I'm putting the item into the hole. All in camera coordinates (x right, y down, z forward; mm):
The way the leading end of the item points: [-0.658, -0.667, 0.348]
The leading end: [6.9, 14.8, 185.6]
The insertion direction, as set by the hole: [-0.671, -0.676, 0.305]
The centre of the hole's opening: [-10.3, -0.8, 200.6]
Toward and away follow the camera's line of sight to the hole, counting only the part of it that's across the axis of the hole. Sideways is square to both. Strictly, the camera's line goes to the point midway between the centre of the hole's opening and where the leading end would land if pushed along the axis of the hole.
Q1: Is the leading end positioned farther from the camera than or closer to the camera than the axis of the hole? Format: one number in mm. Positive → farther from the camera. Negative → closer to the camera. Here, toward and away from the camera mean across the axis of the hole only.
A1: -7.2
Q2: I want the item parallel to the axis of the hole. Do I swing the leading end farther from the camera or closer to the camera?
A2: Closer
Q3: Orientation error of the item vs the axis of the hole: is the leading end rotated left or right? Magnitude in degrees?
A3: 0°
